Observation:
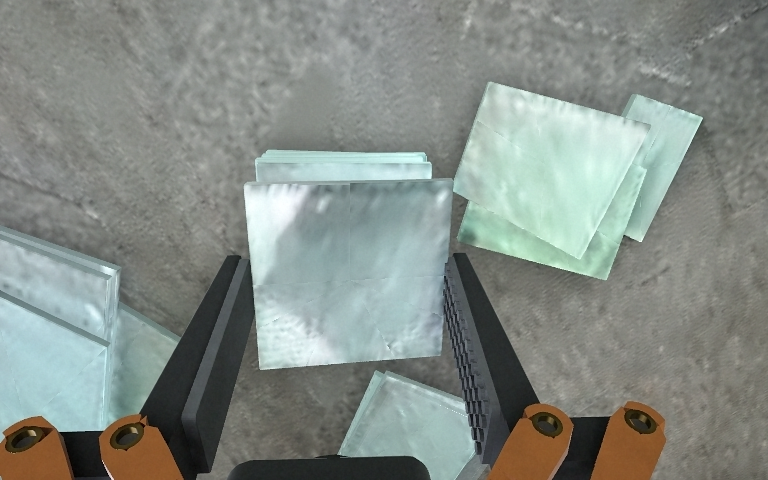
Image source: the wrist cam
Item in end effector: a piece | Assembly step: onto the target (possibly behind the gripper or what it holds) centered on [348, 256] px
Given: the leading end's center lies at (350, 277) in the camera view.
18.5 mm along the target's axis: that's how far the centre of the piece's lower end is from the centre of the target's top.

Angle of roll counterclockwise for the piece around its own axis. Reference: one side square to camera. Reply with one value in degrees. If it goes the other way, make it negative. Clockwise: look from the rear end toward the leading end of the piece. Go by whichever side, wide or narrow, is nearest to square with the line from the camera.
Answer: +2.9
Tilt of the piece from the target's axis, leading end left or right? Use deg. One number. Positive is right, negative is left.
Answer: +1.1
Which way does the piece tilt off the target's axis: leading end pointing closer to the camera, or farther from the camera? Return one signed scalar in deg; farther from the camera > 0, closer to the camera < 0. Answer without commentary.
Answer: -3.1
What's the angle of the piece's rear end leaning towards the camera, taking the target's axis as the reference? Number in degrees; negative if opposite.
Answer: -3.1
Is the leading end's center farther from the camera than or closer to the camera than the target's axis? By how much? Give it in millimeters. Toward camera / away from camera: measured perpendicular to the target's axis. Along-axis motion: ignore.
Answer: 0 mm
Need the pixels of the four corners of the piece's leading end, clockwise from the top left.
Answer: (244, 177), (452, 178), (439, 359), (261, 361)
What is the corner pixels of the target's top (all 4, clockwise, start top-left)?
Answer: (255, 162), (436, 162), (428, 338), (268, 341)
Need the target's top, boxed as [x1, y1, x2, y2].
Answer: [255, 162, 436, 341]
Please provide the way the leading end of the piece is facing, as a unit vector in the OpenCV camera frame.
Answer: [-0.04, -0.38, 0.92]
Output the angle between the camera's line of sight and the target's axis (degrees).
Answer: 21.3 deg
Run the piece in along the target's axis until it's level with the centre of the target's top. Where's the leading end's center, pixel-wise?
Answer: (350, 257)
